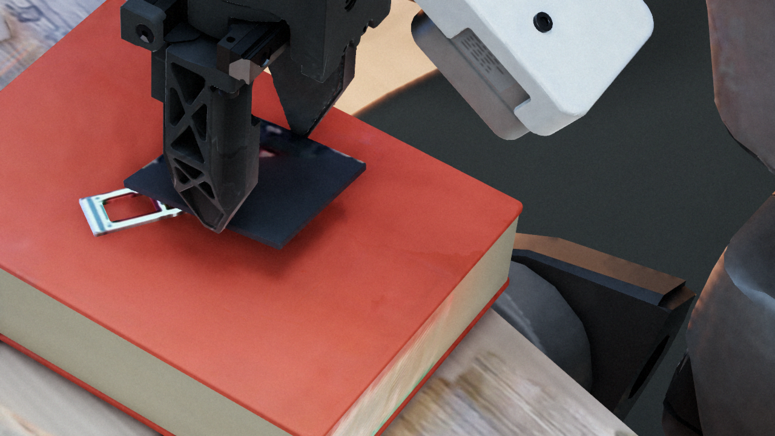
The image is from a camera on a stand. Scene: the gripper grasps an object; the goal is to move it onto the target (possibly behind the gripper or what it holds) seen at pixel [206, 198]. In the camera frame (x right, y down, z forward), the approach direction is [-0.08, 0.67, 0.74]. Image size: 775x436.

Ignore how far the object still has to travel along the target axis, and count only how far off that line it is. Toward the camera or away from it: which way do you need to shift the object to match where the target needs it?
Away
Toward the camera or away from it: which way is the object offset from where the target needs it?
Toward
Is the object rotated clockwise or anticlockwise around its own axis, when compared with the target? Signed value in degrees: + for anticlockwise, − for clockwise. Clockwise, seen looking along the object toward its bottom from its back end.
-0.7
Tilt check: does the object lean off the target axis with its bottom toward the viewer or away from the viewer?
toward
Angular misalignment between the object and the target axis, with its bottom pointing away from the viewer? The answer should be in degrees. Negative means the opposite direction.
-3.5
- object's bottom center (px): (245, 177)
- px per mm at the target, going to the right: 3.2
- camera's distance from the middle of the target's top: 70.9 cm
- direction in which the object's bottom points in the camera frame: [0.02, 0.72, 0.70]
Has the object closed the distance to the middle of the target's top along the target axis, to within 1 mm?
no
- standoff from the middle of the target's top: 15 mm
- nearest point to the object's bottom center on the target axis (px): (207, 165)
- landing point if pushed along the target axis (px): (243, 210)
